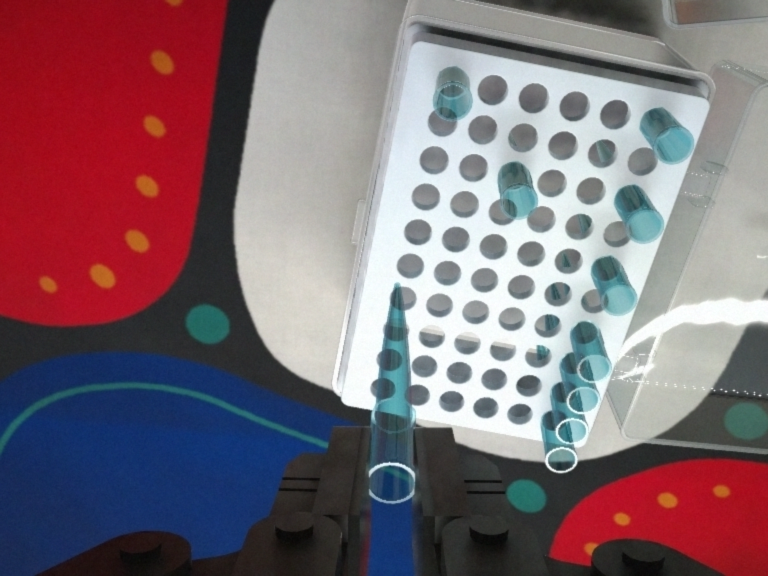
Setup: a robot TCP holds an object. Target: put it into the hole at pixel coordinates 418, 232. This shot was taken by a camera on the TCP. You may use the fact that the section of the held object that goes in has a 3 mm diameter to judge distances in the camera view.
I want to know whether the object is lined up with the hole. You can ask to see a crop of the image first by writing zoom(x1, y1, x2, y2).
zoom(300, 200, 470, 370)
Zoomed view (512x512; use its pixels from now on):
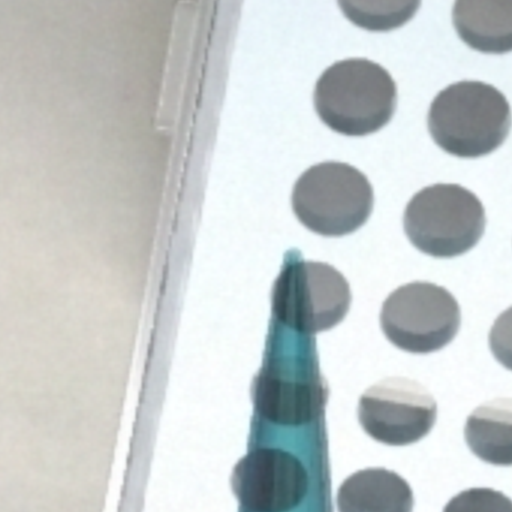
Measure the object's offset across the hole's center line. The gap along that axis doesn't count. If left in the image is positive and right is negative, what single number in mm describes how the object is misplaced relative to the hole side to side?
+4.4 mm
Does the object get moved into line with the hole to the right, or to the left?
right
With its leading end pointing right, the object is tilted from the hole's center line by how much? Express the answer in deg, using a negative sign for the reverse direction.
-1.4
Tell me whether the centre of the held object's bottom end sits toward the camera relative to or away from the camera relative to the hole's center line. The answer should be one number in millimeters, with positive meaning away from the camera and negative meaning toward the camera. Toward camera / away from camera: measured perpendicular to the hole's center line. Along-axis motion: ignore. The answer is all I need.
-0.1
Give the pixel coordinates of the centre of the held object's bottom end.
[293, 256]
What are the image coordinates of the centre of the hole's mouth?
[355, 97]
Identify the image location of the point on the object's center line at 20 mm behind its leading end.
[289, 384]
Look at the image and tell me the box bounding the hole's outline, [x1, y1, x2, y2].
[314, 58, 396, 134]
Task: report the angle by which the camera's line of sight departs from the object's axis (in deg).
28.2°
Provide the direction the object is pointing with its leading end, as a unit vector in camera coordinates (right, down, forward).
[0.03, -0.47, 0.88]
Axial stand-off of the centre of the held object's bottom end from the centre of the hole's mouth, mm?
32.3 mm
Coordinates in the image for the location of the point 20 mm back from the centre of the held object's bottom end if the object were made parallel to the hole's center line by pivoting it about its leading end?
[283, 381]
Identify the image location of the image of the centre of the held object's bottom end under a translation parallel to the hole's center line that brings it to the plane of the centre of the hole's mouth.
[307, 93]
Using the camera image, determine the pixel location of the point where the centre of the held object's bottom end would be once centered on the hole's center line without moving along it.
[348, 260]
